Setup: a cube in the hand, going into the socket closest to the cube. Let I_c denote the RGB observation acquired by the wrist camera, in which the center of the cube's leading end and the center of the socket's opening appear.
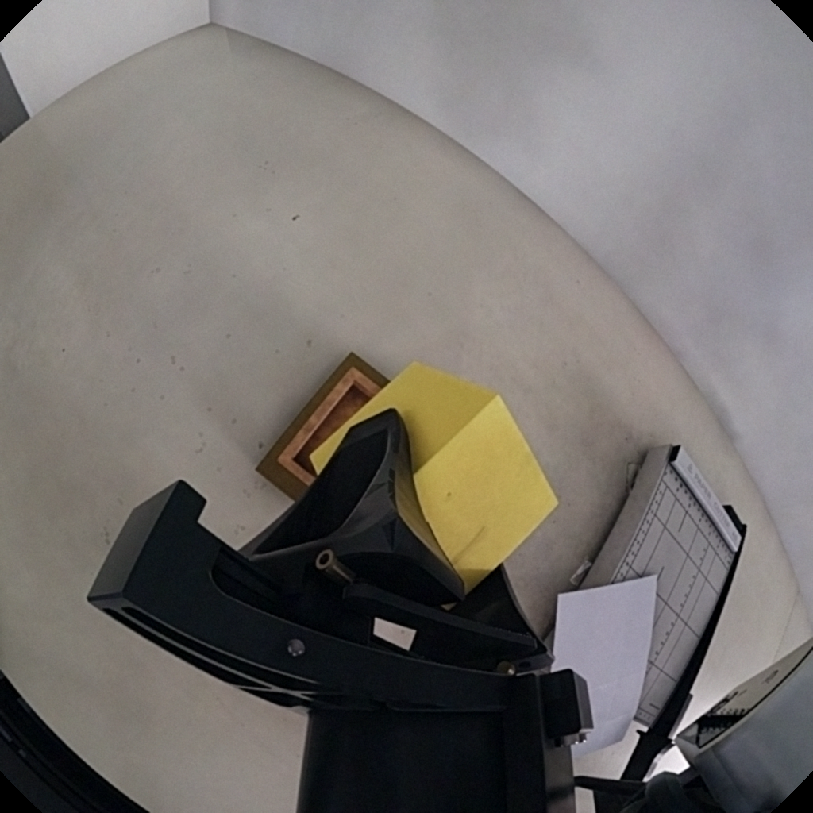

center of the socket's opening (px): (364, 449)
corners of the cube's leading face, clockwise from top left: (308, 455), (414, 360), (478, 450), (391, 532)
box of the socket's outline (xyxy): [290, 378, 434, 523]
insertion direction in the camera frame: [-0.23, 0.22, 0.95]
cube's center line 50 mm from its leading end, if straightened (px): (436, 437)
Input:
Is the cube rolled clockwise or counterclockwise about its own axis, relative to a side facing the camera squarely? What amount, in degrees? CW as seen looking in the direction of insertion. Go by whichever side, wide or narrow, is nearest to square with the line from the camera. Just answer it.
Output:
clockwise, 4°
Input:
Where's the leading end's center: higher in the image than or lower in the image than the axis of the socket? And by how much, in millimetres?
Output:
lower, 7.3 mm
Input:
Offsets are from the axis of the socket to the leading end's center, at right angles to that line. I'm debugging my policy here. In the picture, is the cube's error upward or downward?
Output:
Downward
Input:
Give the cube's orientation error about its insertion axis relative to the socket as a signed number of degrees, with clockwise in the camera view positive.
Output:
8°
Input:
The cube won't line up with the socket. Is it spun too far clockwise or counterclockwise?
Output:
It's spun 8° too far clockwise.
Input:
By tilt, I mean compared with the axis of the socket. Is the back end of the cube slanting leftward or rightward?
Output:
It slants rightward.
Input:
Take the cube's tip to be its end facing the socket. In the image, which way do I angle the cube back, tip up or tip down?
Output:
Tip down
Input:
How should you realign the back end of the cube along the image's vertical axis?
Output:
Tilt it up
